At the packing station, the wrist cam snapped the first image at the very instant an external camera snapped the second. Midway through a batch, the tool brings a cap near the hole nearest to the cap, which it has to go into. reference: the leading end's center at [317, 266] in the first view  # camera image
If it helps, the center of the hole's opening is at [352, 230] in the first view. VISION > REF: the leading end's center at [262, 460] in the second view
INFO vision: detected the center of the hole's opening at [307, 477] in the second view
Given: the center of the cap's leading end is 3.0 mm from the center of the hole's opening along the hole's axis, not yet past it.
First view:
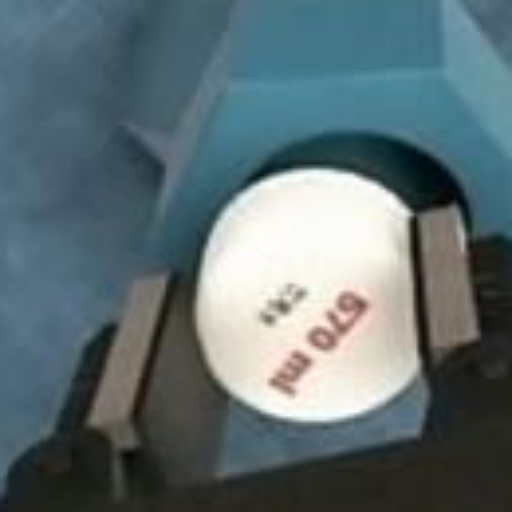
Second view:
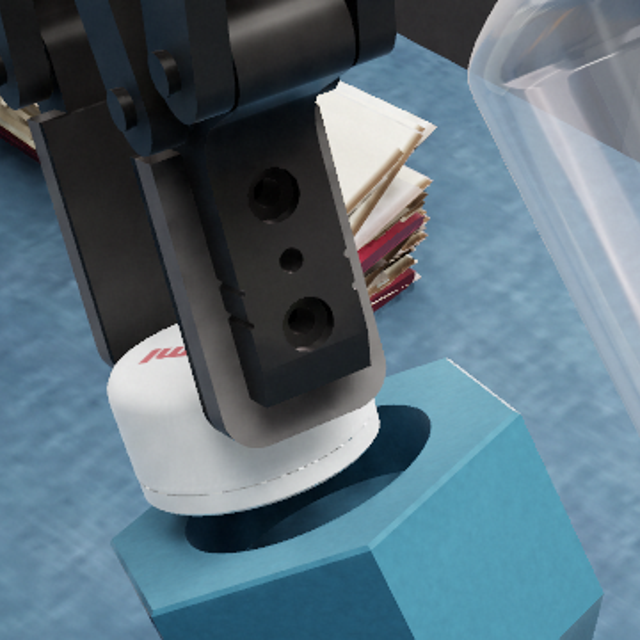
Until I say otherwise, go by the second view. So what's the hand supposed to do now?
Tilt the cap's rear end 8° left, pivoting on its leading end. Shift the cap 4 mm right and 5 mm toward the camera. Then guide it straight in.
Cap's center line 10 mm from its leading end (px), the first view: [315, 303]
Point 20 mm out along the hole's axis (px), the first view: [348, 321]
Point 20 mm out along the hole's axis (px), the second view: [240, 343]
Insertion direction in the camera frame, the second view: [0.40, 0.86, 0.32]
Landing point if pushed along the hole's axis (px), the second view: [272, 479]
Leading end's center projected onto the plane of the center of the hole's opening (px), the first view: [318, 253]
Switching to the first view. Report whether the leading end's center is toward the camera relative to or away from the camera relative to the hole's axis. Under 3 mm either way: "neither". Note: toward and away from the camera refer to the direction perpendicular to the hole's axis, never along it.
Away
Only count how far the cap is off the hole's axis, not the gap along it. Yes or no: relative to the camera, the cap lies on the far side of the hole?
Yes
